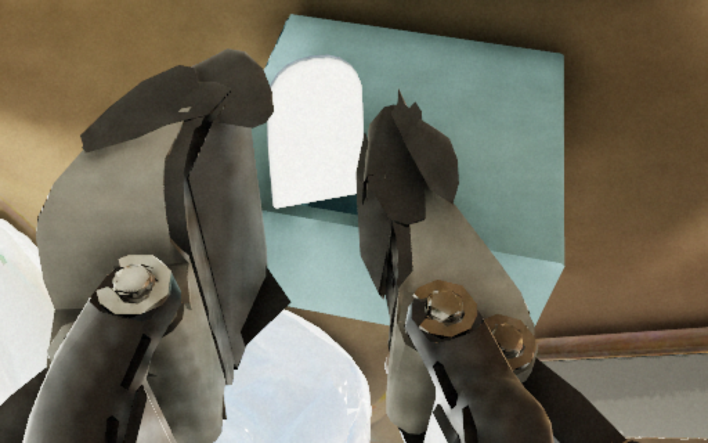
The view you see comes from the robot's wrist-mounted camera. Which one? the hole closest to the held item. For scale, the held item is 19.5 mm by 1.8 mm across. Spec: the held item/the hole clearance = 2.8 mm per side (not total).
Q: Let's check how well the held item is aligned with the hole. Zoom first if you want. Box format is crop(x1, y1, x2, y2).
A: crop(160, 0, 510, 350)
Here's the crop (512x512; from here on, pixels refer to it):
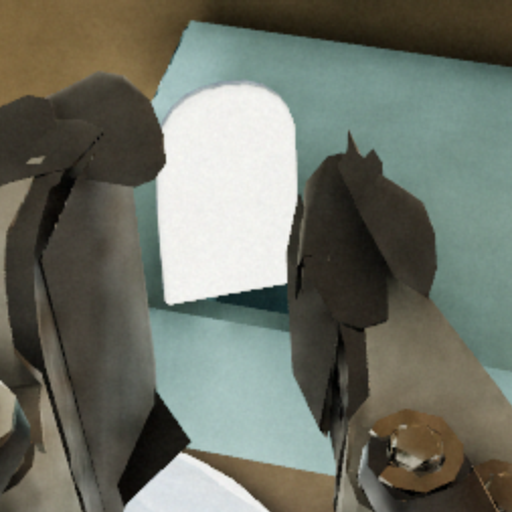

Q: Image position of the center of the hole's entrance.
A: (286, 294)

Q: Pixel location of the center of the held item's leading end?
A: (229, 290)

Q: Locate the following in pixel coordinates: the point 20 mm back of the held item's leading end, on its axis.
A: (227, 190)

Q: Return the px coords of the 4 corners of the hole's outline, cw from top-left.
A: (211, 263), (372, 290), (365, 327), (199, 298)

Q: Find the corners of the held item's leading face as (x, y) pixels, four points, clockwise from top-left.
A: (164, 297), (290, 274), (294, 283), (166, 306)

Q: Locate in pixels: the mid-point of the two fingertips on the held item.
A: (228, 197)

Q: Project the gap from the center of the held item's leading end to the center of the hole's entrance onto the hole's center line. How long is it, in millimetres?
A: 1.6 mm

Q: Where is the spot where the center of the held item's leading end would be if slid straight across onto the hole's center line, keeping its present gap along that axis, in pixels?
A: (286, 287)

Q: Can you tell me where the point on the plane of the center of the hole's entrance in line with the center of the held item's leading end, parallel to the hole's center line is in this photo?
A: (229, 297)

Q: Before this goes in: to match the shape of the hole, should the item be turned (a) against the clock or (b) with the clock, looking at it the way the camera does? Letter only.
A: b

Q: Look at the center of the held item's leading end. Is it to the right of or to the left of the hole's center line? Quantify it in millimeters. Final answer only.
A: left, 8.5 mm

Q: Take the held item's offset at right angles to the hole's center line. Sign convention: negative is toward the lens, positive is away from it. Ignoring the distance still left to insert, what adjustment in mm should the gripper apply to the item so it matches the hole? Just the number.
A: 0.7

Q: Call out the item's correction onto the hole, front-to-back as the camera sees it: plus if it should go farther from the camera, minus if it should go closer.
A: +0.7 mm

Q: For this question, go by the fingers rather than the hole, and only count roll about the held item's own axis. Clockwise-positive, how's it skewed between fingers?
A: -14°

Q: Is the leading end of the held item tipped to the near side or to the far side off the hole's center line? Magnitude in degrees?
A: near side, 1°

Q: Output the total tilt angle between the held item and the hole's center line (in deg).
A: 1°
